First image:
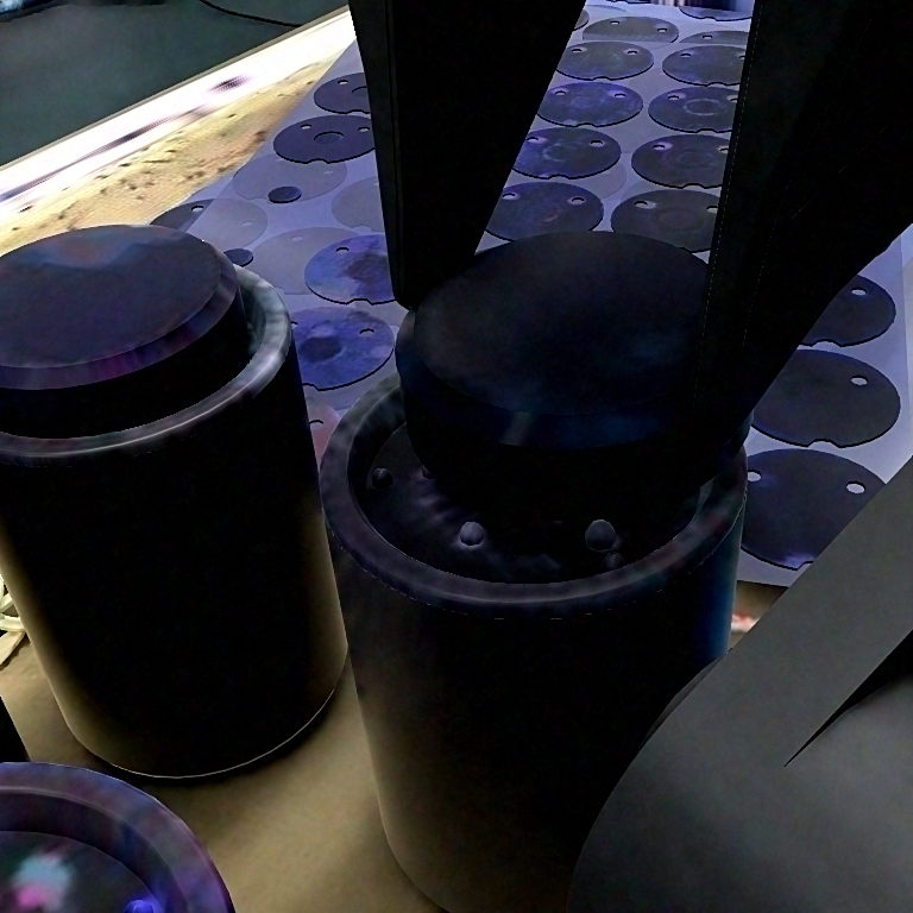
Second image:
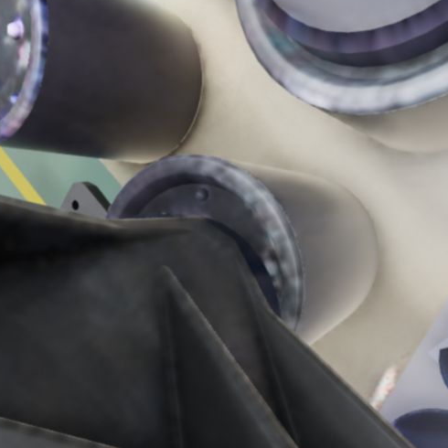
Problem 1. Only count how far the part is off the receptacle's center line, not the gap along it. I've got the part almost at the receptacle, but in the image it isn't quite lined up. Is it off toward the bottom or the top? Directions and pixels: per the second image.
bottom
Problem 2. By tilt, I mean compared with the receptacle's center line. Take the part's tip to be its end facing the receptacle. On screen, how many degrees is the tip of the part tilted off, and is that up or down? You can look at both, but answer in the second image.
3°, down
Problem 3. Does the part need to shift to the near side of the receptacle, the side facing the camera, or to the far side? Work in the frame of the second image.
far
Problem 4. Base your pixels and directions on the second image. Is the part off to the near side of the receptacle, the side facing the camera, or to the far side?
near
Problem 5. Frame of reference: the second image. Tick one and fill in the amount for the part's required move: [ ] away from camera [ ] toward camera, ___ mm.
Away from camera, 1.5 mm
